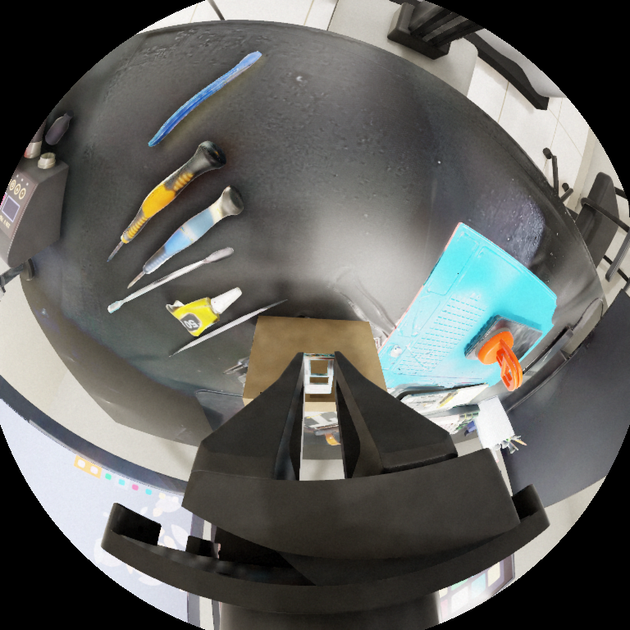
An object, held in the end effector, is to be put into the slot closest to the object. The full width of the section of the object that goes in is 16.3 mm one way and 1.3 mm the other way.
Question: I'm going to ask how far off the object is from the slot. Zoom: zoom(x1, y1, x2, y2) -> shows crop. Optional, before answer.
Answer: zoom(280, 310, 380, 410)
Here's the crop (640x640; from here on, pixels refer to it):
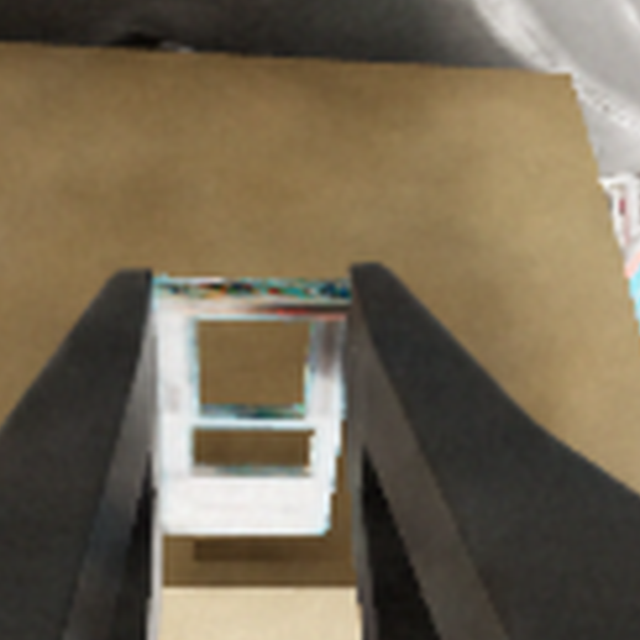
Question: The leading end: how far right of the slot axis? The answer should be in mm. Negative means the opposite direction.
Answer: -3.8
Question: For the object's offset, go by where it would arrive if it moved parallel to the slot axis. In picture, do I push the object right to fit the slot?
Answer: Yes
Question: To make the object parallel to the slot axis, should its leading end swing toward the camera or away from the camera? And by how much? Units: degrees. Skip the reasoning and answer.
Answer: 0°
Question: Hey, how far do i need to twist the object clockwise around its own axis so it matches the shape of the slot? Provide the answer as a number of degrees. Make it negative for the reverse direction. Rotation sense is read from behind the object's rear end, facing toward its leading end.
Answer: -2
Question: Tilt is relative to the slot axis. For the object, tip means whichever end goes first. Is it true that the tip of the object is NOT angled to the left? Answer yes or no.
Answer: yes
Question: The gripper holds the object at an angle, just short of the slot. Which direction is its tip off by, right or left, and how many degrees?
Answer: Right, 4 degrees
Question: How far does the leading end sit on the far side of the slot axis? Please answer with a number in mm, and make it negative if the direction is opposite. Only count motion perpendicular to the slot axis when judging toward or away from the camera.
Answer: -5.0
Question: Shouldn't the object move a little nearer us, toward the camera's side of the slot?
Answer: No
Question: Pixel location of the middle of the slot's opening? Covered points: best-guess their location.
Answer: (276, 552)
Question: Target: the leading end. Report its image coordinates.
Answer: (242, 530)
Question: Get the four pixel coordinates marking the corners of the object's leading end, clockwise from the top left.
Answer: (162, 522), (323, 525), (323, 536), (161, 534)
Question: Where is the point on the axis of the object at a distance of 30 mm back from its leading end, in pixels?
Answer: (256, 346)
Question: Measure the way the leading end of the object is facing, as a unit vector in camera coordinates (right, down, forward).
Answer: [-0.03, 0.76, 0.65]
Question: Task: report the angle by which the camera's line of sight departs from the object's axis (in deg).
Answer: 30°
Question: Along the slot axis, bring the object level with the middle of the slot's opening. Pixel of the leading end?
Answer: (230, 583)
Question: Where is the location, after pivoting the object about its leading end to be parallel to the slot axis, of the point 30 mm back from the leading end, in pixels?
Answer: (284, 353)
